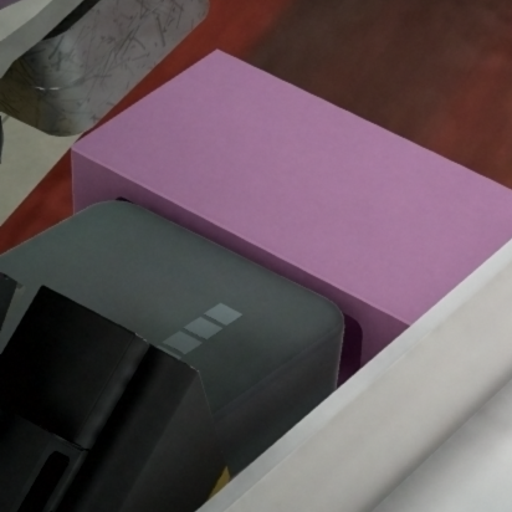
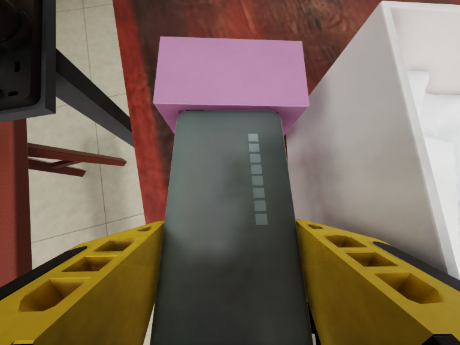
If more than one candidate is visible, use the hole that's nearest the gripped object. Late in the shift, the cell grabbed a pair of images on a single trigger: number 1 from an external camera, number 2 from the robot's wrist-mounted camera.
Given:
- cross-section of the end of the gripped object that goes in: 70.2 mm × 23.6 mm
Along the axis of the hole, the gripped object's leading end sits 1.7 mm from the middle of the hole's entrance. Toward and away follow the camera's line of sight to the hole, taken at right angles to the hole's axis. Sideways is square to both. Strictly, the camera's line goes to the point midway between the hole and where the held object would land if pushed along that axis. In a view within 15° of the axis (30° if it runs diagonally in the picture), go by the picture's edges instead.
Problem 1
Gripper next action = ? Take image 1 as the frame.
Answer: Swing the gripped object's tail end 4° toward the bottom of the picture and 6° to the far side, pivoting on its leading end. Shift the gripped object 2 mm toward the bottom of the picture and 3 mm to the far side. Then push it straight in.
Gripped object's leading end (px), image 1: [229, 289]
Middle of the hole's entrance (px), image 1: [234, 296]
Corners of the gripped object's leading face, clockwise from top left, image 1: [126, 195], [347, 303], [335, 387], [121, 277]
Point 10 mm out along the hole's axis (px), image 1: [205, 319]
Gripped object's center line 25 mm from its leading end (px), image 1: [158, 336]
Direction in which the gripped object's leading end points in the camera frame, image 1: [0.53, -0.37, 0.76]
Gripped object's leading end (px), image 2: [228, 119]
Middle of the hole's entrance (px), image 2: [228, 119]
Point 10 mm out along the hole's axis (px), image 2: [228, 132]
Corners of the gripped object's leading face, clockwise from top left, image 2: [182, 109], [274, 108], [267, 128], [190, 128]
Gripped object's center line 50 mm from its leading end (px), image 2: [229, 185]
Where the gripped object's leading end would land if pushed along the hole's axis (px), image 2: [228, 117]
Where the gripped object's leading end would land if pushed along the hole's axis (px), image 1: [234, 286]
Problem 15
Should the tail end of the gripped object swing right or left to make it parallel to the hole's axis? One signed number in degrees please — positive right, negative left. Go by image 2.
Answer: -1
